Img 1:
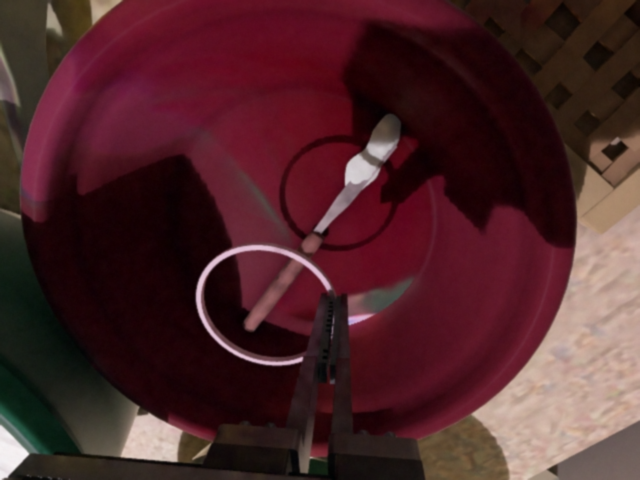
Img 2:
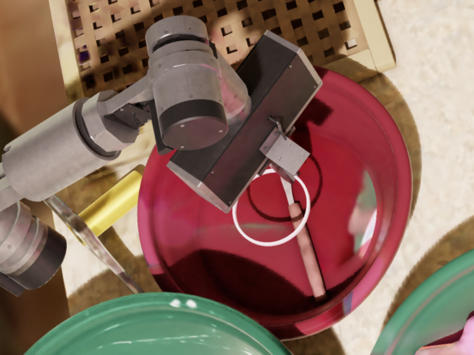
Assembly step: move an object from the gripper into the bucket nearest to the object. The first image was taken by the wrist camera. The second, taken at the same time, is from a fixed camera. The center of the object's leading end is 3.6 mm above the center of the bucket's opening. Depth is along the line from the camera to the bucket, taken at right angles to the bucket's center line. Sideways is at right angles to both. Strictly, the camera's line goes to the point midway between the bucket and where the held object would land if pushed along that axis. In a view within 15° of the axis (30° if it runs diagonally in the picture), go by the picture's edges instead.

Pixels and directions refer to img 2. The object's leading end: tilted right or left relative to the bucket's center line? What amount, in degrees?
right, 1°
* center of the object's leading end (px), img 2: (271, 207)
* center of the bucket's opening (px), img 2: (269, 196)
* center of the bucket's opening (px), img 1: (280, 287)
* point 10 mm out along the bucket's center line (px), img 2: (266, 193)
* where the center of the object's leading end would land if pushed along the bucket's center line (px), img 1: (269, 303)
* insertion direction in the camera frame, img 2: [0.32, 0.35, 0.88]
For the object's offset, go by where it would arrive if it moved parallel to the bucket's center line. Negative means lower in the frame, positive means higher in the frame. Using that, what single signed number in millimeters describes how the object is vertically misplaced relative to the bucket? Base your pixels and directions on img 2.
-14.0 mm
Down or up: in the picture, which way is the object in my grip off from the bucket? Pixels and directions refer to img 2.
down
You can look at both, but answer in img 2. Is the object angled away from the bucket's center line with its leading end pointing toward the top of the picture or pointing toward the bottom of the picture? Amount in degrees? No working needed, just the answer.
up, 1°
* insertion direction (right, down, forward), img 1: [0.08, -0.41, 0.91]
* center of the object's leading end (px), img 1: (267, 306)
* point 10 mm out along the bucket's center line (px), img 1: (277, 296)
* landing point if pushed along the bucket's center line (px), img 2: (272, 208)
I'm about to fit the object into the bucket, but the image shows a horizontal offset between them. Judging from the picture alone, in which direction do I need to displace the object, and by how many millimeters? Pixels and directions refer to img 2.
Left, 3.9 mm.
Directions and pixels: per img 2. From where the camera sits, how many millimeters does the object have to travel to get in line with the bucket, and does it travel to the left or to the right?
3.9 mm, to the left
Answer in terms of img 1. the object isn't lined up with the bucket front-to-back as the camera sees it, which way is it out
back, away from the camera
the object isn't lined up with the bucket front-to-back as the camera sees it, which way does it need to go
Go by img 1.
forward, toward the camera
